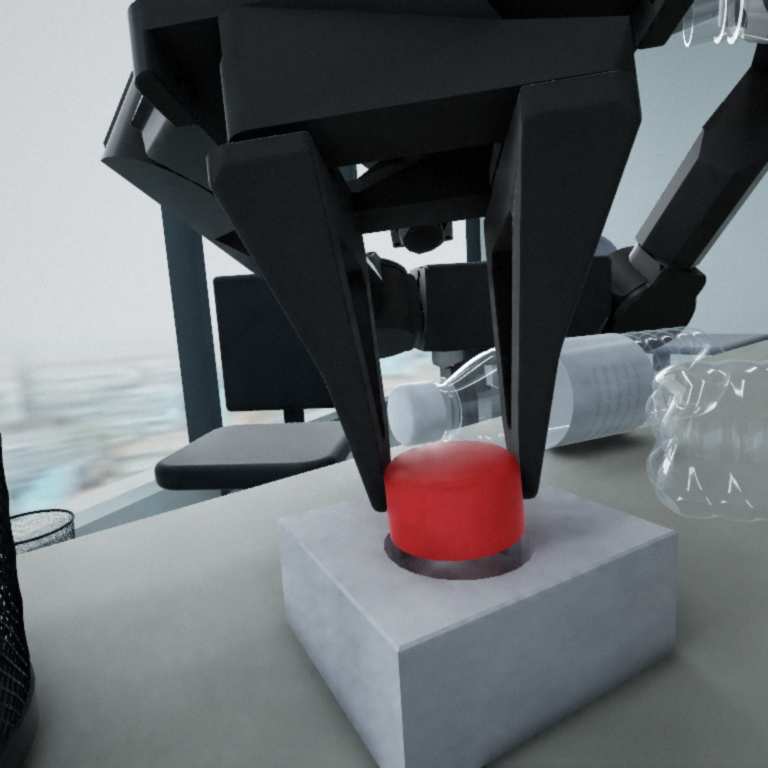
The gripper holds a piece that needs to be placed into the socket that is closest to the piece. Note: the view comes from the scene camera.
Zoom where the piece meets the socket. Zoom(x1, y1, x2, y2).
zoom(320, 350, 630, 660)
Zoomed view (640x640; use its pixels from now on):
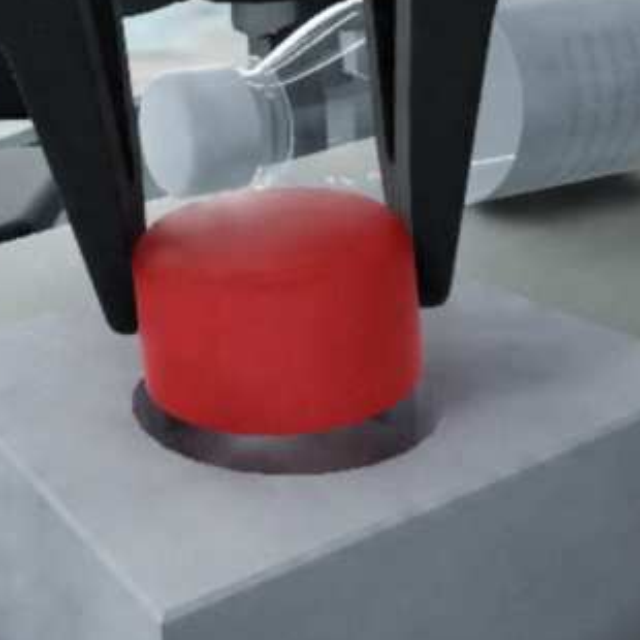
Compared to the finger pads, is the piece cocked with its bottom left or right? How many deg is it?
0.2° left
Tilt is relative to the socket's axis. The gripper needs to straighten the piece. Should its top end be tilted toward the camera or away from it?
away
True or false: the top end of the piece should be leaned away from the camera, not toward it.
True
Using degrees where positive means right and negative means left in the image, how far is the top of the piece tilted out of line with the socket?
-3.4°
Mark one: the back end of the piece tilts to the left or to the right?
left
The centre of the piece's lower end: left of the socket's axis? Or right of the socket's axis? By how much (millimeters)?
0 mm
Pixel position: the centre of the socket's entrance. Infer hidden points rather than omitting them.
(284, 394)
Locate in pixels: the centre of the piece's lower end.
(281, 363)
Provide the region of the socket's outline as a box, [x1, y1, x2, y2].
[132, 333, 444, 475]
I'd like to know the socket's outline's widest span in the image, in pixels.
312
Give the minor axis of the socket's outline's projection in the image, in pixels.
143
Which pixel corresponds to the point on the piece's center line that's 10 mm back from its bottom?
(272, 277)
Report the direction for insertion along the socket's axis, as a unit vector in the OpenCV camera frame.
[0.06, 0.99, 0.15]
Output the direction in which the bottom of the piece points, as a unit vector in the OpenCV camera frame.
[0.12, 0.98, 0.17]
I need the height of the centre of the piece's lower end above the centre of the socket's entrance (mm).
3
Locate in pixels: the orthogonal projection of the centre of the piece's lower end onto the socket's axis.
(283, 366)
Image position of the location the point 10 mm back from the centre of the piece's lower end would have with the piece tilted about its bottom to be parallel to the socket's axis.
(278, 276)
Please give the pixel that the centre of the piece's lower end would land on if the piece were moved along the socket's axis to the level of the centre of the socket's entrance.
(282, 391)
